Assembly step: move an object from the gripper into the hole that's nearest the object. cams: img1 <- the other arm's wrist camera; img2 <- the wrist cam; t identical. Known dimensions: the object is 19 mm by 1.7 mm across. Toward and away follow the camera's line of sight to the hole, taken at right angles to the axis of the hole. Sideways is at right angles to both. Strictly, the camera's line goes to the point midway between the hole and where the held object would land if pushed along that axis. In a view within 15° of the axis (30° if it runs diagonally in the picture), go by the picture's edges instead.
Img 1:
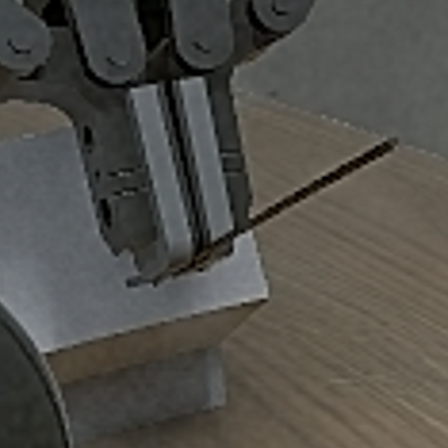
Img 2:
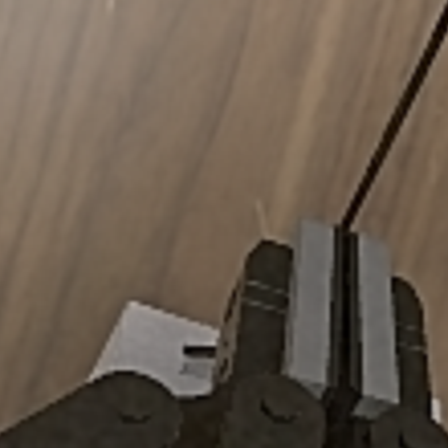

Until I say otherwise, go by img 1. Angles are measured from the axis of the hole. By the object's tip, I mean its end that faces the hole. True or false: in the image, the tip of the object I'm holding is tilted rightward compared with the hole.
False
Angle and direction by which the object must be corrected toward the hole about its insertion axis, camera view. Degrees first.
16° clockwise
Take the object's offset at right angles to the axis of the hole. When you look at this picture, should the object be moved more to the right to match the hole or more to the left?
left
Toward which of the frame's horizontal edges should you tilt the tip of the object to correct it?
Toward the bottom edge
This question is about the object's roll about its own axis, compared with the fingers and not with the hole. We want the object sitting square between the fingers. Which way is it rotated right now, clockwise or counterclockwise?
Right now it's rotated counterclockwise, by 17°.
